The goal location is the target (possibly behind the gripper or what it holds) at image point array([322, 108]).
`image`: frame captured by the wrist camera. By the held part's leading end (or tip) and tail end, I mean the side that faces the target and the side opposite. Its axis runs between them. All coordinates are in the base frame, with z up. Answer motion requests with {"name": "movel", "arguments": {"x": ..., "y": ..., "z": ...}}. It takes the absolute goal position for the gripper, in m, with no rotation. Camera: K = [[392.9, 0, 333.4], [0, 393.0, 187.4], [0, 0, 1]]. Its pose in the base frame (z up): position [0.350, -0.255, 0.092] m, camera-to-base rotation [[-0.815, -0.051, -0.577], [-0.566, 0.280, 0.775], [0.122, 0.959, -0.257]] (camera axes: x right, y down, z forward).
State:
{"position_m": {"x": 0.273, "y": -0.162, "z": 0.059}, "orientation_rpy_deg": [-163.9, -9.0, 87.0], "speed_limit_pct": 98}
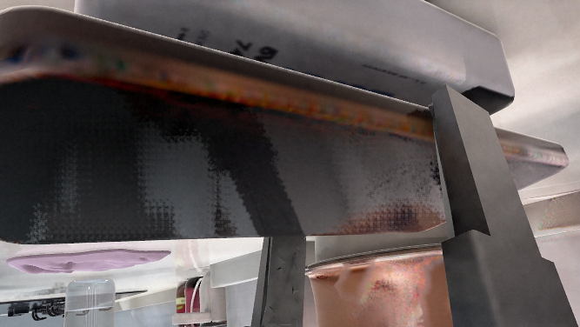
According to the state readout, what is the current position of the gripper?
{"x": 0.273, "y": -0.162, "z": 0.059}
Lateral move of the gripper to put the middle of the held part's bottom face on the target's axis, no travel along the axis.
{"name": "movel", "arguments": {"x": 0.270, "y": -0.155, "z": 0.059}}
